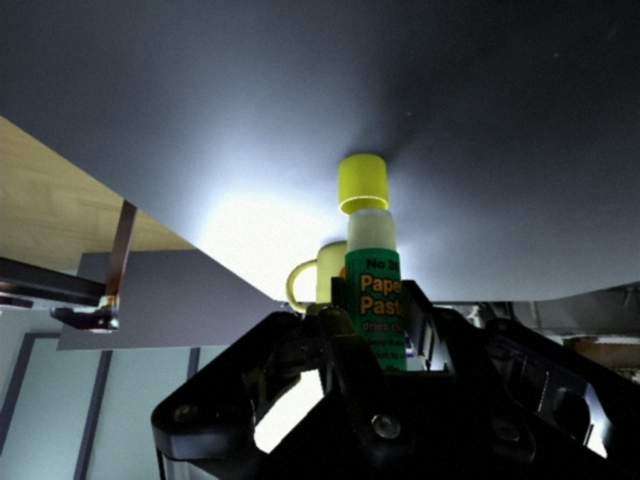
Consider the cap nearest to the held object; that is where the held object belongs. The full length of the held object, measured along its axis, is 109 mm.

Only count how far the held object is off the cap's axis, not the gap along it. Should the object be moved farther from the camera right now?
Yes
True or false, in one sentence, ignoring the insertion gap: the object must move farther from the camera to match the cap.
True, it must move farther from the camera.
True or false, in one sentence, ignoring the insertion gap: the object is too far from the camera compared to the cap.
False, it is not too far from the camera.
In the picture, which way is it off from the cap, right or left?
right
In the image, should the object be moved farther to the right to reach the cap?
No
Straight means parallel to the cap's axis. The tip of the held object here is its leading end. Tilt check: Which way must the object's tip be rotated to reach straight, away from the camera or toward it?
The tip must be rotated 2° toward the camera.
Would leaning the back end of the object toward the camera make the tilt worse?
Yes
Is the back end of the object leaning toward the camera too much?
Yes
